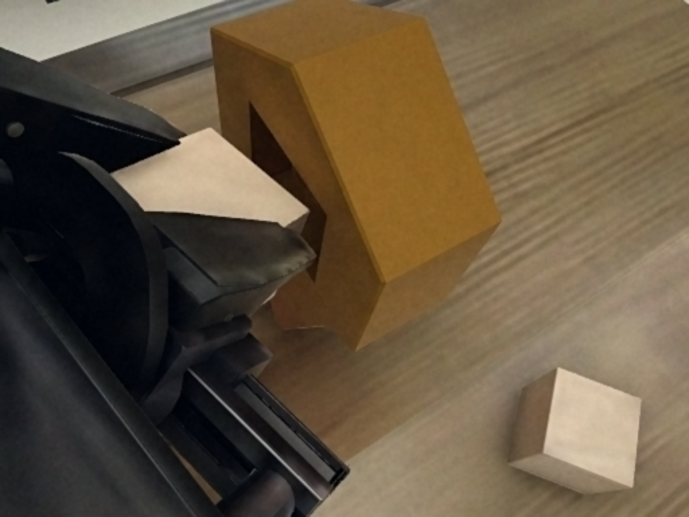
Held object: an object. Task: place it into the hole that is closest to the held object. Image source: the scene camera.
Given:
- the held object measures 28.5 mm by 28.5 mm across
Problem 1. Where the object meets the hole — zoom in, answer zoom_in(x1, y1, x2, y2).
zoom_in(100, 30, 480, 410)
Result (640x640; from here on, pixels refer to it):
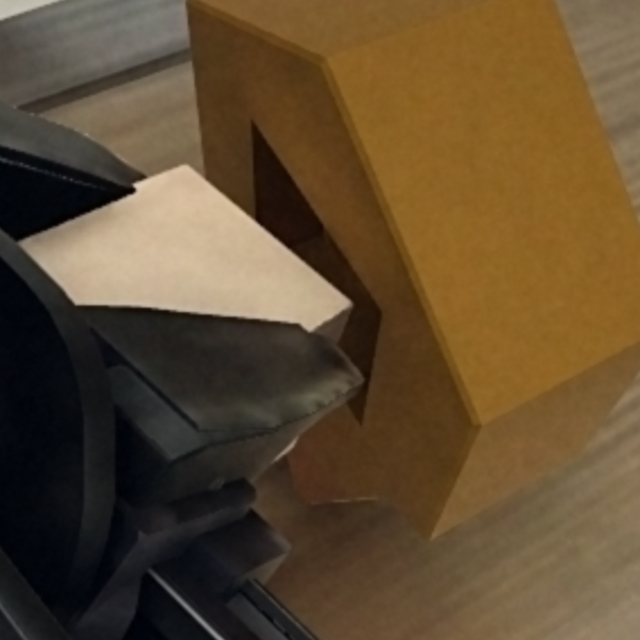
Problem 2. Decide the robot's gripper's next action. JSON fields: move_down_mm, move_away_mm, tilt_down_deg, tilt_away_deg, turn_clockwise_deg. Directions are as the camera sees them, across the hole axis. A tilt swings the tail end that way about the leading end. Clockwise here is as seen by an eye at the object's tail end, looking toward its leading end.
{"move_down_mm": 0.0, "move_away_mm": -0.1, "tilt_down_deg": -4, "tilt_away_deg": 25, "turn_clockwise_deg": 3}
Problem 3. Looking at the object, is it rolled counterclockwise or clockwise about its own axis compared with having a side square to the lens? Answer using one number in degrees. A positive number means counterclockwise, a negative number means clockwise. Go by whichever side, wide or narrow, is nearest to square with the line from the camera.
29.5
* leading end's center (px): (243, 312)
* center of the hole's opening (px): (310, 283)
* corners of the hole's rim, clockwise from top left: (251, 117), (382, 312), (361, 427), (257, 262)
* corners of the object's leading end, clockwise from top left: (186, 161), (356, 303), (295, 447), (153, 319)
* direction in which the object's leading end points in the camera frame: [0.58, -0.45, 0.69]
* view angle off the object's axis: 52.7°
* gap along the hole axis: 9.8 mm
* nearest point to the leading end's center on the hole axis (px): (244, 312)
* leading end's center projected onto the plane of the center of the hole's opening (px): (309, 283)
